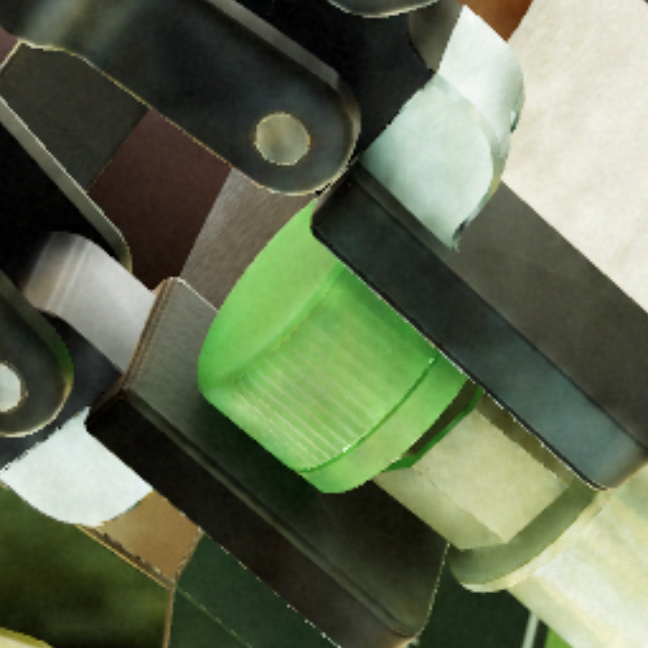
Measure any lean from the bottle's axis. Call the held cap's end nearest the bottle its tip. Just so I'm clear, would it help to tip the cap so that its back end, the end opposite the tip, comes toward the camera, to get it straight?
Yes

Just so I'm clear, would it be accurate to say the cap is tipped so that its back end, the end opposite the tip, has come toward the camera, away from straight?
No

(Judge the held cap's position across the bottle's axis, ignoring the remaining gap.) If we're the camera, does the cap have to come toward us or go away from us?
away from us

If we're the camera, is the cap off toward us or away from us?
toward us

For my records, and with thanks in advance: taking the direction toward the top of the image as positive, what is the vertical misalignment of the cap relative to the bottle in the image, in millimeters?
-1 mm

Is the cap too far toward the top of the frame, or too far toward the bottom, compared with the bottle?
Too far toward the bottom
